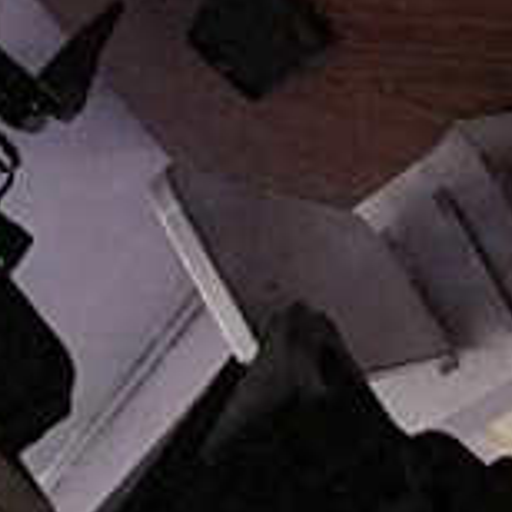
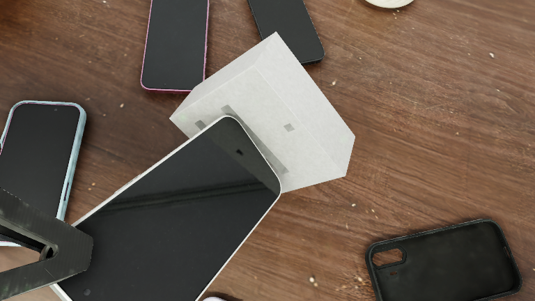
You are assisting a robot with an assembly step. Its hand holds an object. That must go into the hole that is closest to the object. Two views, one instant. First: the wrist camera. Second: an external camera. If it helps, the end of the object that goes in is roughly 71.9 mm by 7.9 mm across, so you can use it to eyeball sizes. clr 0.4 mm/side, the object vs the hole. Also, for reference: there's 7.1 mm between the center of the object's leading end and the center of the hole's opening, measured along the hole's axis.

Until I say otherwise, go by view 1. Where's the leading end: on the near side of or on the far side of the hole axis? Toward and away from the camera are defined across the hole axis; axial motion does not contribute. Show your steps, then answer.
View 1: leading end at (402, 285), hole at (414, 296)
View 2: leading end at (256, 151), hole at (256, 141)
Let g be the gap along the axis, d the offset away from view 1's camera, and s the offset downward in view 1
s ≈ -2.2 mm
In view 1 it looks 6.3 mm out along the axis: 0.5 g + 0.87 d + 0.01 s = 6.3
In view 2 it looks 6.5 mm out along the axis: 0.75 g - 0.09 d - 0.66 s = 6.5
Solving: g = 7.1 mm, d = 3.2 mm
Answer: Far side
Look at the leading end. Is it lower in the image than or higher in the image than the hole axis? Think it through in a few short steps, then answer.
Leading end at (402, 285), hole at (414, 296)
Gap along the axis ≈ 7.1 mm
Pushed straight in, it lands at (410, 289)
Its miss has a component of 5.1 px toward the top of the picture
Scale that way ≈ 2.33 px/mm
Offset = 5.1 / 2.33 = 2.2 mm
Answer: Higher
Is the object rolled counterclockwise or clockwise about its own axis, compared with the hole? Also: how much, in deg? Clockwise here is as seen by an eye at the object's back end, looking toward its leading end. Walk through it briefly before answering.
Across its leading end, its midline runs from (366, 231) to (442, 343)
Matched to the hole, that would run from (369, 228) to (438, 346)
So it's rolled about 4° counterclockwise
Answer: Counterclockwise, 4°
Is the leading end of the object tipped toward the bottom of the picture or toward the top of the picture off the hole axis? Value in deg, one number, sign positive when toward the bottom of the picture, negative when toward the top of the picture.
-7
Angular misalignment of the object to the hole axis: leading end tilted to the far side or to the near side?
Far side
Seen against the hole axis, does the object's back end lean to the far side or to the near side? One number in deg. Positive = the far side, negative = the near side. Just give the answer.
-13
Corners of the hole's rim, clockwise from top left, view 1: (374, 235), (389, 224), (460, 367), (443, 377)
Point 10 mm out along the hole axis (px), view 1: (403, 291)
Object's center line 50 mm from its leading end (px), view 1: (357, 283)
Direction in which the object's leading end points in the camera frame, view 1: [0.42, 0.16, 0.89]
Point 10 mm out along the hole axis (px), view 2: (251, 150)
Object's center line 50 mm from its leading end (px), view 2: (215, 190)
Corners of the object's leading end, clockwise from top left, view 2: (230, 121), (237, 117), (282, 181), (275, 184)
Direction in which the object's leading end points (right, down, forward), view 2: [0.50, -0.50, 0.71]
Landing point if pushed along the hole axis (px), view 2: (259, 145)
